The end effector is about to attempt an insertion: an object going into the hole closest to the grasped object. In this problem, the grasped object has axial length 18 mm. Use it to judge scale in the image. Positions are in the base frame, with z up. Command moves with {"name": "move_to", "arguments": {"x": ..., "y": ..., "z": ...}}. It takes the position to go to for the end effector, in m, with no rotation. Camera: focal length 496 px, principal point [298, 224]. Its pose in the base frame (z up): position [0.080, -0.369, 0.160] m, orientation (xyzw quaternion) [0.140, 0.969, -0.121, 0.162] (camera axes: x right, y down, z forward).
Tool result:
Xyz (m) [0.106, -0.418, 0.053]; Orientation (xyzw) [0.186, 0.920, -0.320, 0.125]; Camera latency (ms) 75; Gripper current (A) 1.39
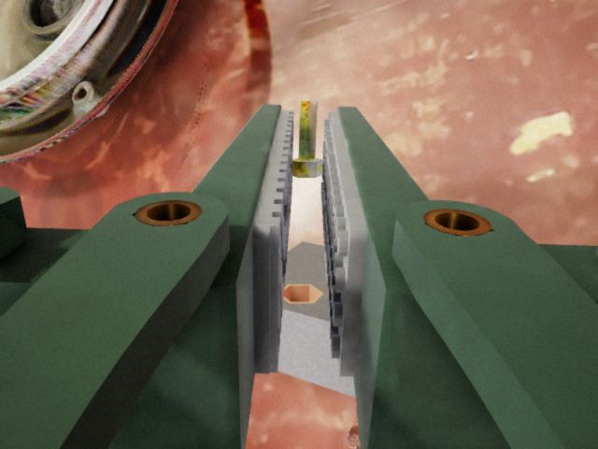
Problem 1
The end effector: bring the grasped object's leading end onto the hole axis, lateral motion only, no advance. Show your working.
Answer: Now at [0.106, -0.418, 0.053]
Move by [0.001, 0.001, 0.003]
x: 0.106 + 0.001 = 0.107
y: -0.418 + 0.001 = -0.417
z: 0.053 + 0.003 = 0.056
Final answer: {"name": "move_to", "arguments": {"x": 0.107, "y": -0.417, "z": 0.056}}
